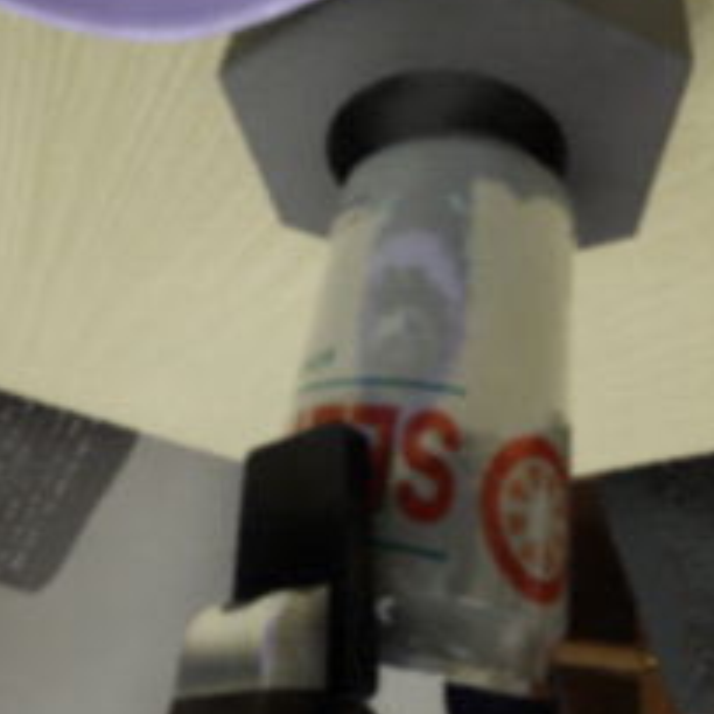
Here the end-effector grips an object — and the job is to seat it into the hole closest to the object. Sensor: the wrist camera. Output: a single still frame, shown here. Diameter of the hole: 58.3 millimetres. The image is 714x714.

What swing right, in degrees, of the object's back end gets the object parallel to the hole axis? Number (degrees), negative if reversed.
1
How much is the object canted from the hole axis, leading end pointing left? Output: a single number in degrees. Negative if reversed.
-1
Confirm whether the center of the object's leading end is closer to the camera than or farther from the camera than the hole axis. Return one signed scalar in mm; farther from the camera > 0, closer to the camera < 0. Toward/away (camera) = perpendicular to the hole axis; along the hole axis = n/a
8
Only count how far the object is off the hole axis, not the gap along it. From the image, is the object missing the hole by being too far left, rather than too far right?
No
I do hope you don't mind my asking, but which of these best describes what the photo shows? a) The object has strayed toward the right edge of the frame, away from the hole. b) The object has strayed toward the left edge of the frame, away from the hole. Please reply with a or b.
a
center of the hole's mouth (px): (442, 163)
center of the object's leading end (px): (457, 192)
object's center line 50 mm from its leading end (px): (432, 374)
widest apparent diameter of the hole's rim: 242 px
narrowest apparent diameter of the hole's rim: 163 px
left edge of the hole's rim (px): (326, 153)
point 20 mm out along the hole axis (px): (434, 230)
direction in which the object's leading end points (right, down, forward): [0.18, -0.86, 0.48]
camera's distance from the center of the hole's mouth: 16.4 cm
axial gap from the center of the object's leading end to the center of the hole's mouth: 2 mm
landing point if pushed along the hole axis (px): (458, 186)
